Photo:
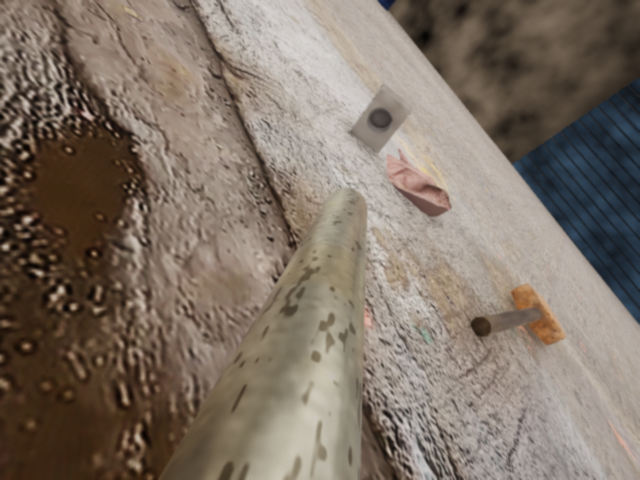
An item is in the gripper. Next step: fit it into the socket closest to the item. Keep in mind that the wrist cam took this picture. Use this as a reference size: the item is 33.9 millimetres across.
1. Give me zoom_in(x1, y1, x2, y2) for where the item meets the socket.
zoom_in(180, 50, 450, 320)
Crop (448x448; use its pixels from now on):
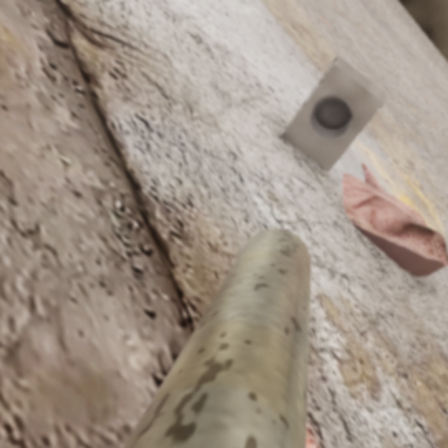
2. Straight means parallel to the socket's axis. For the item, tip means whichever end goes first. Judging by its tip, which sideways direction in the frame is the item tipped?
Left
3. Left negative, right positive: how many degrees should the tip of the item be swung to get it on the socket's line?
5°
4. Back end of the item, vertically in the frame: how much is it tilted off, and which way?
15°, up
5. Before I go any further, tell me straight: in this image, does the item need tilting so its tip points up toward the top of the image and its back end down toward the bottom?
Yes
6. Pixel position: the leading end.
(275, 263)
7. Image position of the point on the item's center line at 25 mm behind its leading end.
(271, 276)
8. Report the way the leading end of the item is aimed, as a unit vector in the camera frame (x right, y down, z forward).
[0.14, -0.31, 0.94]
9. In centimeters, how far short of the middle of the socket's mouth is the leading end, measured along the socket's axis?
Unclear from nearly end-on: probably 25.6 to 31 cm. A side view would help.
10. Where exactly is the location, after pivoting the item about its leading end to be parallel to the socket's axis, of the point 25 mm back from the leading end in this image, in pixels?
(266, 289)
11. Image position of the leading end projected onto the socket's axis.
(285, 256)
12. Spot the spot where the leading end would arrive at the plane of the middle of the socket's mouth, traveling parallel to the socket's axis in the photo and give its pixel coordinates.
(324, 123)
